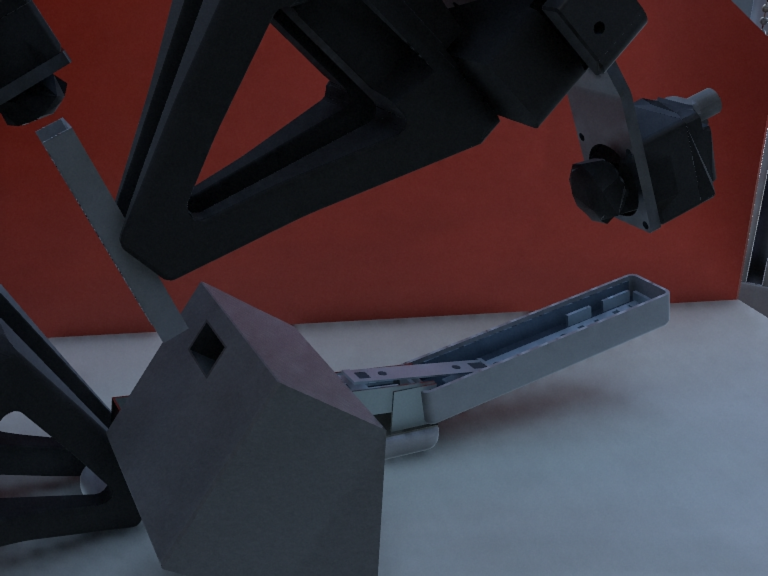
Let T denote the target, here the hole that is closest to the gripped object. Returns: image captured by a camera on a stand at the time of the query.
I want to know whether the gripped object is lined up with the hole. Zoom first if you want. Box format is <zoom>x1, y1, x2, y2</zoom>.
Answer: <zoom>0, 120, 360, 480</zoom>
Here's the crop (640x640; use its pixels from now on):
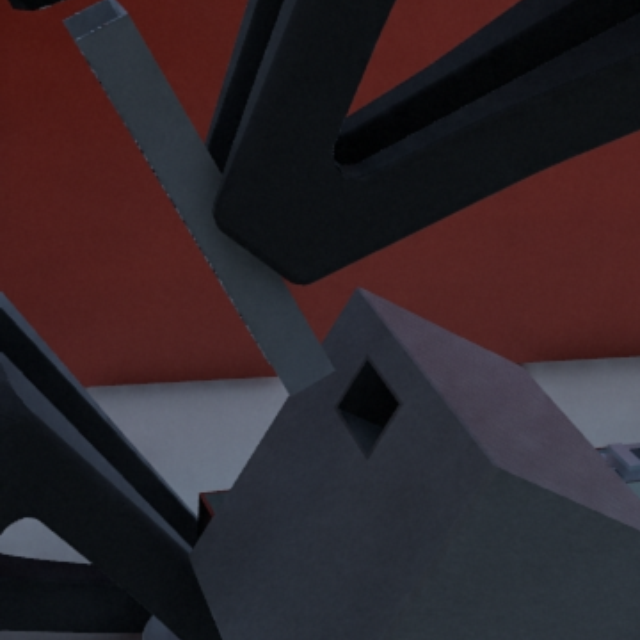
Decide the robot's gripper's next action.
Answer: Tilt the gripped object's tail end 31° down in the image and 4° away from the camera, pivoting on its leading end. Turn it 2° clockwise, as seen from its tail end. Shift the gripped object 1.1 mm down in the image and 2.2 mm away from the camera. Then guide it straight in.
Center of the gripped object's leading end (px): x=301, y=366
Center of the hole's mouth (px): x=367, y=405
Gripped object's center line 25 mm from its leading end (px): x=205, y=204
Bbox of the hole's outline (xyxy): [337, 359, 399, 454]
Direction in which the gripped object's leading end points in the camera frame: [0.36, 0.80, 0.47]
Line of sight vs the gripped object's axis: 66°
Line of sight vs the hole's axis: 63°
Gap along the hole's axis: 12.1 mm
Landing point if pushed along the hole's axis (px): x=377, y=401
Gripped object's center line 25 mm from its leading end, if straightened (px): x=126, y=287
